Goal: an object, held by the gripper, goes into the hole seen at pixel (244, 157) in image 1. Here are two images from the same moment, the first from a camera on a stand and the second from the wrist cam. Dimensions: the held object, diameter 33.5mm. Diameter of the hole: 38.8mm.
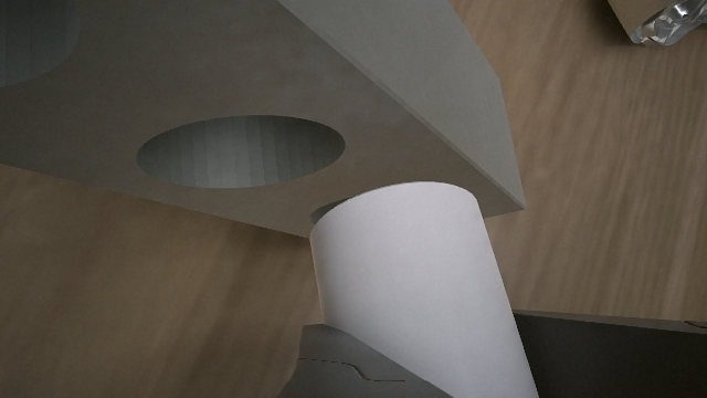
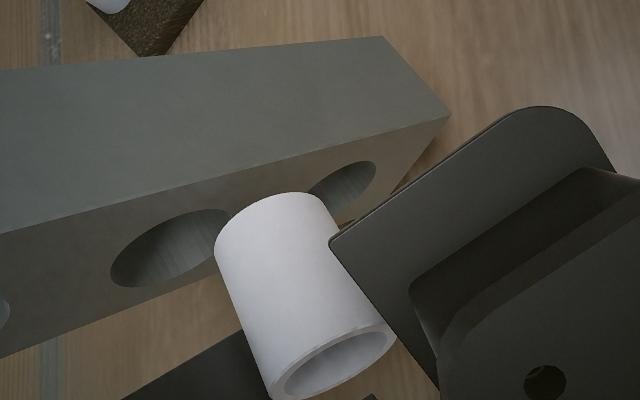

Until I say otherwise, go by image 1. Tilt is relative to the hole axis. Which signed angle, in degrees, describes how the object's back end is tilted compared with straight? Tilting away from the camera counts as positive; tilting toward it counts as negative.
-13°
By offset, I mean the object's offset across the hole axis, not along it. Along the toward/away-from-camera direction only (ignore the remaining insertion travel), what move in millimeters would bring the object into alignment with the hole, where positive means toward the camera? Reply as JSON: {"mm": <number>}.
{"mm": 7.0}
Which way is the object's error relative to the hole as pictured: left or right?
Right
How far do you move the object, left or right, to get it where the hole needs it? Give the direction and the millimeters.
27.2 mm left
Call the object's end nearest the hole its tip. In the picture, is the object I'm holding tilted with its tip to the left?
Yes
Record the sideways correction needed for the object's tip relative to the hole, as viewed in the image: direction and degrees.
Right, 3°
